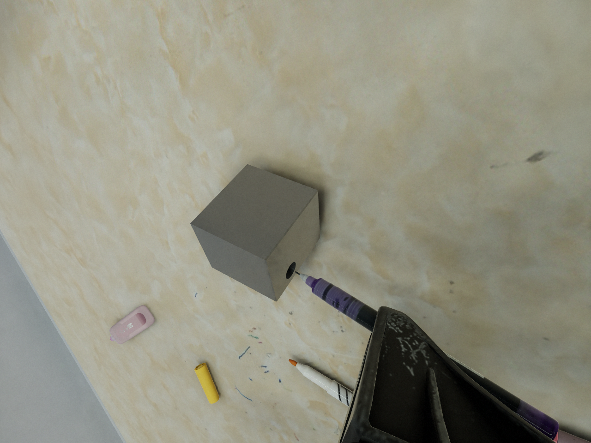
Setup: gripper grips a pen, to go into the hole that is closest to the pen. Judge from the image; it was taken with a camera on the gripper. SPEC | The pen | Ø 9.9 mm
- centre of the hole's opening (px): [290, 270]
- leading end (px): [295, 271]
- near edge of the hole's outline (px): [288, 269]
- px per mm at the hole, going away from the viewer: 0.6
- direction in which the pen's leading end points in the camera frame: [-0.77, -0.41, 0.49]
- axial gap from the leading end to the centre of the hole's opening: 5.5 mm
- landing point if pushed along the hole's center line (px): [286, 267]
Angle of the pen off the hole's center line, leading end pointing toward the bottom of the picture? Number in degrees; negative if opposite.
-5.7
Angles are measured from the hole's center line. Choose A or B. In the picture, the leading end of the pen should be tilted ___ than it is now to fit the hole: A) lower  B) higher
A
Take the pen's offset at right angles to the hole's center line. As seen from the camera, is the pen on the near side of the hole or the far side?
near
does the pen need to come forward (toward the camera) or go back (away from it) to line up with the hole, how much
back, 8.4 mm
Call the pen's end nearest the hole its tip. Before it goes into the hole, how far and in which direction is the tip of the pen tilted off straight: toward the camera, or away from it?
6.5° away from the camera
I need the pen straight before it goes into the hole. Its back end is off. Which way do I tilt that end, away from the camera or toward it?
Away from the camera.
